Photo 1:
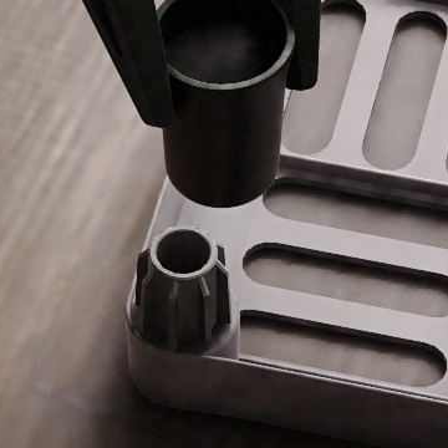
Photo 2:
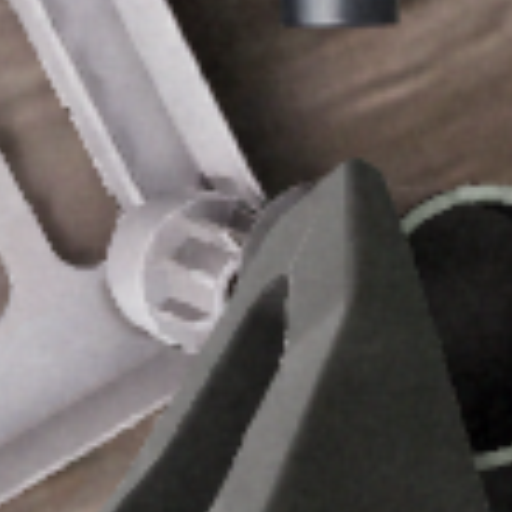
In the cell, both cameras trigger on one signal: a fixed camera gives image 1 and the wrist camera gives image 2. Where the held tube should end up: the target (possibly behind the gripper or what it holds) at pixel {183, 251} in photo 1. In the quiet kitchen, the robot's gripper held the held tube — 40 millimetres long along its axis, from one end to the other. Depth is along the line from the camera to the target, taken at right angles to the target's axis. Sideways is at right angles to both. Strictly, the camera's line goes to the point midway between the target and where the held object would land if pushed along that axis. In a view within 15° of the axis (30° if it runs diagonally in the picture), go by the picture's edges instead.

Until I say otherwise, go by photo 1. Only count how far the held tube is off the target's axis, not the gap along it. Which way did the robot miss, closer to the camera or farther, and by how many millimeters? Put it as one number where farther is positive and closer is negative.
-3 mm
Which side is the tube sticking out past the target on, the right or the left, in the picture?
right
